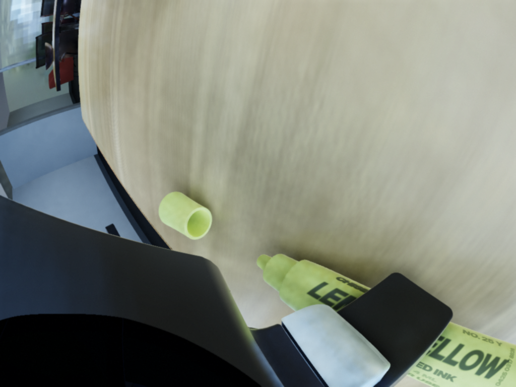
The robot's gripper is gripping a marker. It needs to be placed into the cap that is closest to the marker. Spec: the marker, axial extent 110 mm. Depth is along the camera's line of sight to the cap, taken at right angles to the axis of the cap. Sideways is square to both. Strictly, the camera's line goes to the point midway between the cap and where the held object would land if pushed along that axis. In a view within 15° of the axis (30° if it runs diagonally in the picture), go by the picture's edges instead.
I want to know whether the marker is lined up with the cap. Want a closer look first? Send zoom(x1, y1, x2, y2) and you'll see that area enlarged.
zoom(160, 190, 330, 360)
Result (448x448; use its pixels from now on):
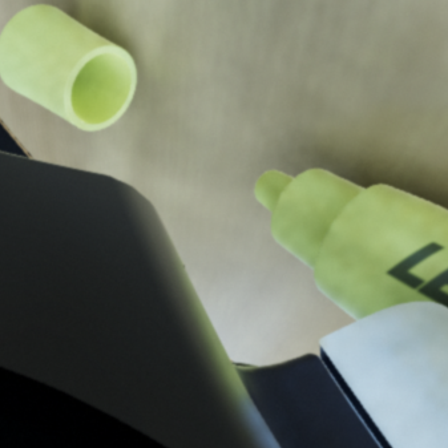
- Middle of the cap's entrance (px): [102, 89]
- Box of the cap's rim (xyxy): [71, 53, 131, 123]
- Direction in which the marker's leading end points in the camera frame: [-0.66, -0.23, 0.71]
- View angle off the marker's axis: 52°
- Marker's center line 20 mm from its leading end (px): [362, 243]

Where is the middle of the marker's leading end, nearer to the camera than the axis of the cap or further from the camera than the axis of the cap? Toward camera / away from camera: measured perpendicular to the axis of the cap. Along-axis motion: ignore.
Further

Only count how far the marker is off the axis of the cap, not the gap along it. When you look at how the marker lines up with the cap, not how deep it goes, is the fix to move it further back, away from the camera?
No
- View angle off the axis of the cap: 44°
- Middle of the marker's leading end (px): [258, 179]
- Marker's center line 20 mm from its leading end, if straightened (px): [375, 238]
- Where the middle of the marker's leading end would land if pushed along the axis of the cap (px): [119, 102]
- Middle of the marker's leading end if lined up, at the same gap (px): [243, 167]

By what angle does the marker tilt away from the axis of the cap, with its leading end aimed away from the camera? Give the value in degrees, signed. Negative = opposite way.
9
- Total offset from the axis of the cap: 5.4 mm
